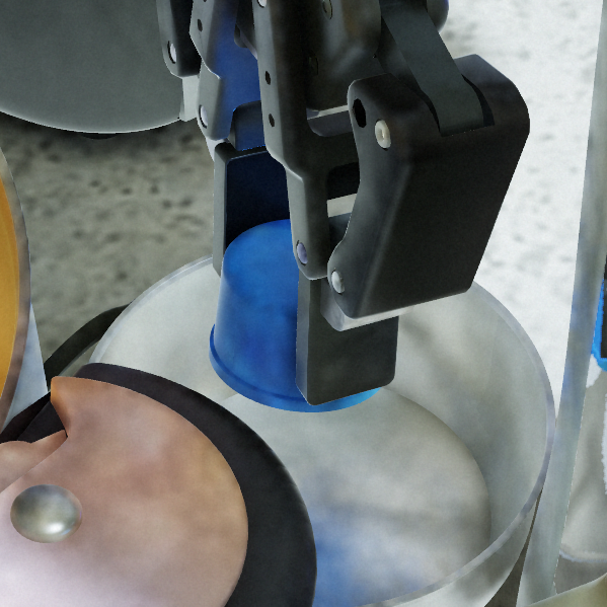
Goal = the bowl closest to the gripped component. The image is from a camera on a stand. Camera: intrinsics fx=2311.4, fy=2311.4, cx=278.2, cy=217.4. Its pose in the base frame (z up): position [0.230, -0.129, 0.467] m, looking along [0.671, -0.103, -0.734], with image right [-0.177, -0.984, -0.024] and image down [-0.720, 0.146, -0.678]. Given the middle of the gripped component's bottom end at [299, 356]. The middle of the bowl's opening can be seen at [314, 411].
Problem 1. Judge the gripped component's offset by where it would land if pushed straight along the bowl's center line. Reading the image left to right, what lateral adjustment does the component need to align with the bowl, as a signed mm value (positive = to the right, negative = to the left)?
+3 mm

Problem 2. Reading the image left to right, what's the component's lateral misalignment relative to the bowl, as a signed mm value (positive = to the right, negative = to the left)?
-3 mm

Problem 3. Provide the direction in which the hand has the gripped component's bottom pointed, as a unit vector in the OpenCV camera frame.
[-0.09, 0.83, 0.55]

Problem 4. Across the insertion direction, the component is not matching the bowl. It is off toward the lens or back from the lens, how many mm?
Back from the lens, 10 mm.

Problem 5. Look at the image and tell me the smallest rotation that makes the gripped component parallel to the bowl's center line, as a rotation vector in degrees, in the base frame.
[-9, -12, 0]

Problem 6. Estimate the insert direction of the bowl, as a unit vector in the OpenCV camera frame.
[0.02, 0.68, 0.73]

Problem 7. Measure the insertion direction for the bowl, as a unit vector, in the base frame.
[0.00, 0.00, -1.00]

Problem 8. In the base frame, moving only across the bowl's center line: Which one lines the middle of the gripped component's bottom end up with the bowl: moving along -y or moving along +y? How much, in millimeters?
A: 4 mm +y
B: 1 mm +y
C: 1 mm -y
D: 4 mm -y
C

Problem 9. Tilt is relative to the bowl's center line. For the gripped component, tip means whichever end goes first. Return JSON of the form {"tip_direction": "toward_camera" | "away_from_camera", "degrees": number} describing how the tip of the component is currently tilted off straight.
{"tip_direction": "toward_camera", "degrees": 13}

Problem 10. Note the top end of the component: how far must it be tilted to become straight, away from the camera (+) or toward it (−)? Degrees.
-13°

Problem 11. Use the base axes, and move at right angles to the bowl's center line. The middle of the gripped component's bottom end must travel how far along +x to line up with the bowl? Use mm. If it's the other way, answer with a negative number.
-11

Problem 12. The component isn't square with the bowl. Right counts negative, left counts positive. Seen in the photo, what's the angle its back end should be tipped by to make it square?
7°

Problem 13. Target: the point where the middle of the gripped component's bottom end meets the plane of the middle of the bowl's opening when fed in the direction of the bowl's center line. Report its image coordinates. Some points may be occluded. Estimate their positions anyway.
[299, 377]

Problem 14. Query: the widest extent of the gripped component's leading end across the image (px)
182 px

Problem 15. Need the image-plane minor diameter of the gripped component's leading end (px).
107 px
